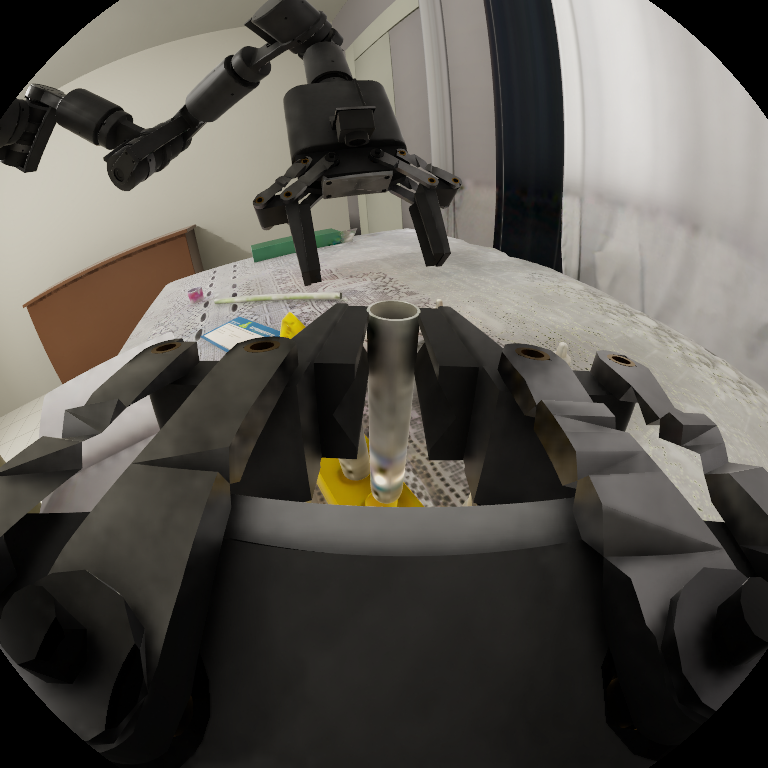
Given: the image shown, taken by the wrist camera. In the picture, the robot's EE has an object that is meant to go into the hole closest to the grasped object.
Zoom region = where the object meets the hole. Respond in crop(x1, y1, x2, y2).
crop(320, 420, 440, 540)
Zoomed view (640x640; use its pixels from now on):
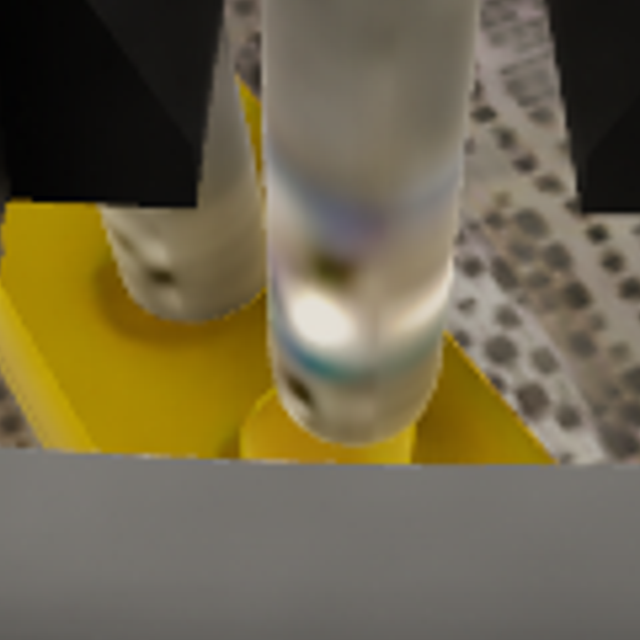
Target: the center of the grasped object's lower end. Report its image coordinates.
(353, 397)
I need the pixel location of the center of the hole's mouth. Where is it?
(327, 440)
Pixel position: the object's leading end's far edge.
(346, 342)
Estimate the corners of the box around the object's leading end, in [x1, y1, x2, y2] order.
[285, 343, 422, 454]
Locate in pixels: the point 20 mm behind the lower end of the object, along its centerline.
(359, 268)
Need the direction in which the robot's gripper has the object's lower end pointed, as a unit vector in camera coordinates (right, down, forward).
[-0.02, 0.81, 0.59]
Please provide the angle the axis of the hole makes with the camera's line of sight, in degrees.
33
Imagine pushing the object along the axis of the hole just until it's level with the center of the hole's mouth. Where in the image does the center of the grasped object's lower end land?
(356, 418)
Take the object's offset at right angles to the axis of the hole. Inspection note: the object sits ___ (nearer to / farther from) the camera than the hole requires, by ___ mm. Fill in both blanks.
Farther from, 2.1 mm
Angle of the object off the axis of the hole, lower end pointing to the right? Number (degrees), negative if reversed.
-5
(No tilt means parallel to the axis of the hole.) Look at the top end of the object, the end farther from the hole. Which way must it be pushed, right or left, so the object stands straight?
Left
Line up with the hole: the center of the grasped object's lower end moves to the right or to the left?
left
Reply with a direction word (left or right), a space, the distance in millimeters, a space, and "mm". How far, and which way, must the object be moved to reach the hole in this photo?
left 3.0 mm
